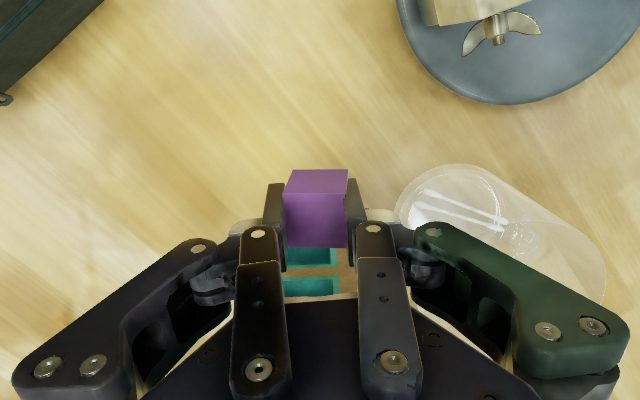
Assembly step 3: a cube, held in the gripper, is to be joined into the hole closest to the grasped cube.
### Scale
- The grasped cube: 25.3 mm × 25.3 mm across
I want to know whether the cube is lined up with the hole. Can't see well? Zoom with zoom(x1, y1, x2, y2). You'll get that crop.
zoom(220, 140, 420, 340)
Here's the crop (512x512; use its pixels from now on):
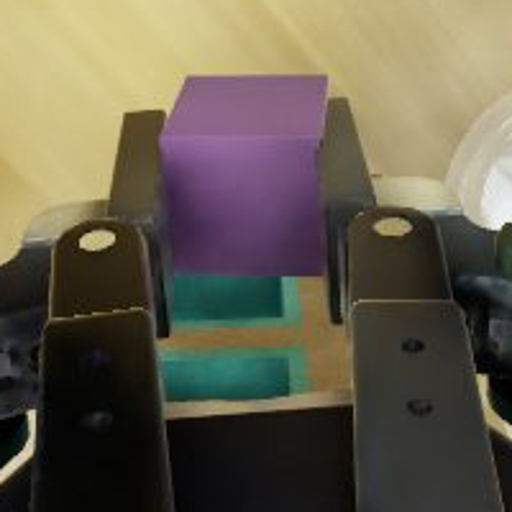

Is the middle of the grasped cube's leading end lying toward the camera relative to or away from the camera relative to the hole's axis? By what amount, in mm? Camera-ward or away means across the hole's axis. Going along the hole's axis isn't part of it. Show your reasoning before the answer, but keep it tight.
Leading end at (255, 236), hole at (215, 404)
Gap along the axis ≈ 30.4 mm
Pushed straight in, it lands at (260, 379)
Its miss has a component of 21.9 px away from the camera
Scale that way ≈ 3.31 px/mm
Offset = 21.9 / 3.31 = 6.6 mm
So: 6.6 mm away

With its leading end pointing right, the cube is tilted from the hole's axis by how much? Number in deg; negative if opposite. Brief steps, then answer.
Leading end at (255, 236)
20 mm back along its center line: (250, 134)
If it were straight, that would be at (252, 130)
The difference has a component of 2.4 px left
At about 5.98 px/mm, that's 2.4 / 5.98 = 0.4 mm
Its rear end leans asin(0.4 / 20) = 1° that way, so its leading end points right
So: 1

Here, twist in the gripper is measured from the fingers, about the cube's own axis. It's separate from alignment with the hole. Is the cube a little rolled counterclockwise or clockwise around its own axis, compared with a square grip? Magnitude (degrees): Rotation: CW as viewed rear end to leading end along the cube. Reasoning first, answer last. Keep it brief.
Across its leading end, its midline runs from (185, 235) to (327, 237)
Square in the fingers, that would run from (183, 241) to (327, 231)
So it's rolled about 9° clockwise
So: 9° clockwise

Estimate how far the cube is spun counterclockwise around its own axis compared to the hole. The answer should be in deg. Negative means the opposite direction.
-8

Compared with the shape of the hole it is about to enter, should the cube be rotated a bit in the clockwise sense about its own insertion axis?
No

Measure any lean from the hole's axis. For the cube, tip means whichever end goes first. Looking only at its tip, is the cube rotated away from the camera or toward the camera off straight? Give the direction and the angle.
Away from the camera, 4°

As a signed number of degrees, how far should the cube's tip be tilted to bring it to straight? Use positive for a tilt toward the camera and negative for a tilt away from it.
+4°
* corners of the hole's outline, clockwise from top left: (144, 361), (288, 356), (297, 453), (130, 459)
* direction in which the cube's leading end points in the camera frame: [0.05, 0.89, 0.45]
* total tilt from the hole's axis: 4°
